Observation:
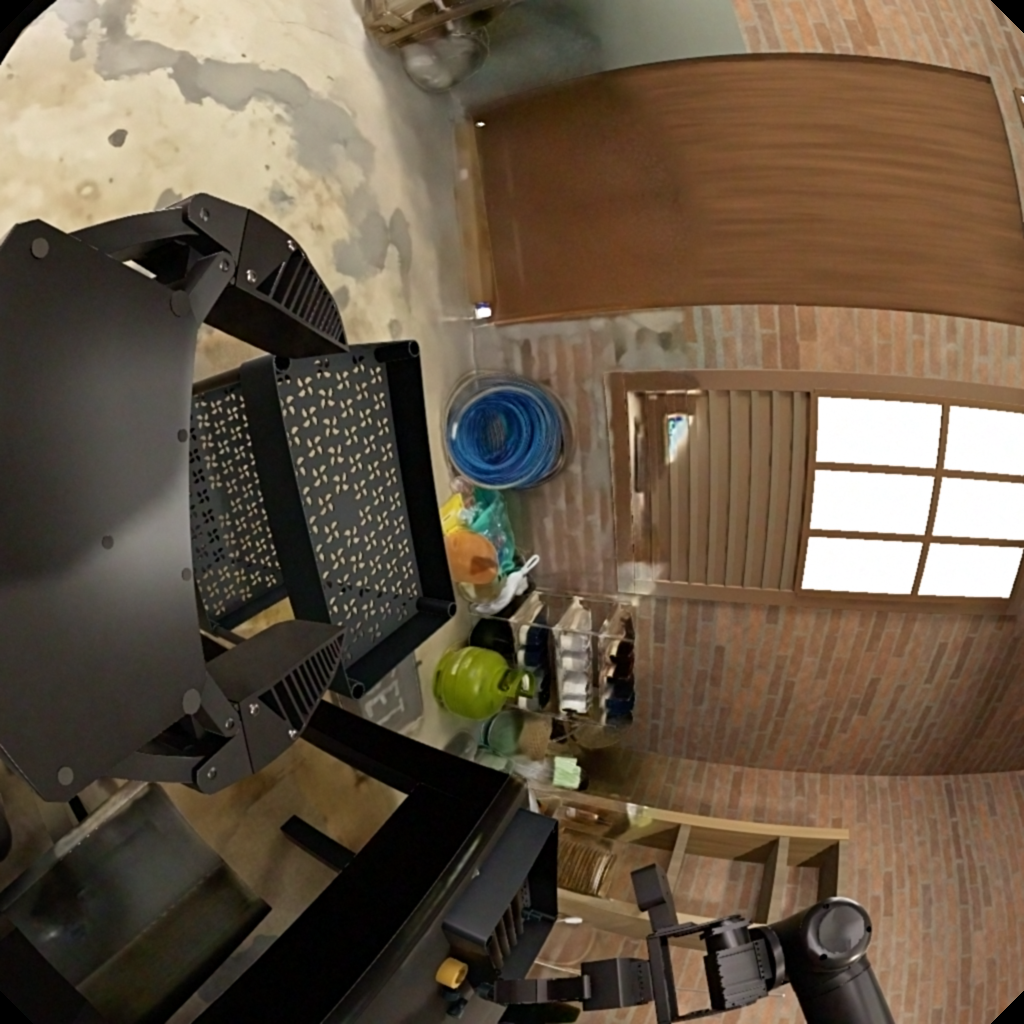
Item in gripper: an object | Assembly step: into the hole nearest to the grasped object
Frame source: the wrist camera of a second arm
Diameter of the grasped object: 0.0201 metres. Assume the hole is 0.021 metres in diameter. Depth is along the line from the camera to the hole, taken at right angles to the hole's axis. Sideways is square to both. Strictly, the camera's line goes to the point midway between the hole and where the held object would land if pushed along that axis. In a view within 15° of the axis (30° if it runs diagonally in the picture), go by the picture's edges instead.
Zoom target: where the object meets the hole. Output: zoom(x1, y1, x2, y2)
zoom(400, 920, 500, 1020)
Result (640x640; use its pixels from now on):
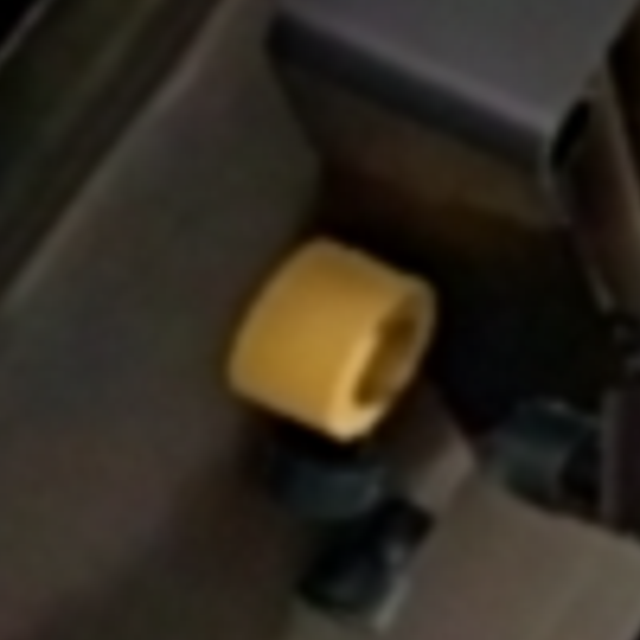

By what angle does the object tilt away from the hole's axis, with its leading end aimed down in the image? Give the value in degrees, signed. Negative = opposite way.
1

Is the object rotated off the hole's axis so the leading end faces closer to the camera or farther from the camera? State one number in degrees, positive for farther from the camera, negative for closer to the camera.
12

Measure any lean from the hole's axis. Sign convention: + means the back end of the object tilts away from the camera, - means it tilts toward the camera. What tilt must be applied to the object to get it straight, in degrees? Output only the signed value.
+12

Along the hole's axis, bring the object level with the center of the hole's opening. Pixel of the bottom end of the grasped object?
[362, 376]

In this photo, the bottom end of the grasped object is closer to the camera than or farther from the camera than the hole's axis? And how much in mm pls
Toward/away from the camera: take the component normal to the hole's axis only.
Can't tell exactly from this view: somewhere between 21.0 mm closer and 5.0 mm closer. I'd look again from closer, or from another side.

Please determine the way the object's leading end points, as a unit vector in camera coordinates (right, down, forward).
[-0.84, 0.15, 0.52]

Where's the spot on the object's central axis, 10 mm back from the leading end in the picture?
[565, 464]

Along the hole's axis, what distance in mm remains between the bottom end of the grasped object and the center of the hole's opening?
30.4 mm

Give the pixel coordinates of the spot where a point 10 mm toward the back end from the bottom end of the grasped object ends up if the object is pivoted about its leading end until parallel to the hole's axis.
[569, 466]

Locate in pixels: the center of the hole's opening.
[385, 362]

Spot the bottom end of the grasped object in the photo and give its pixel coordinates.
[517, 444]
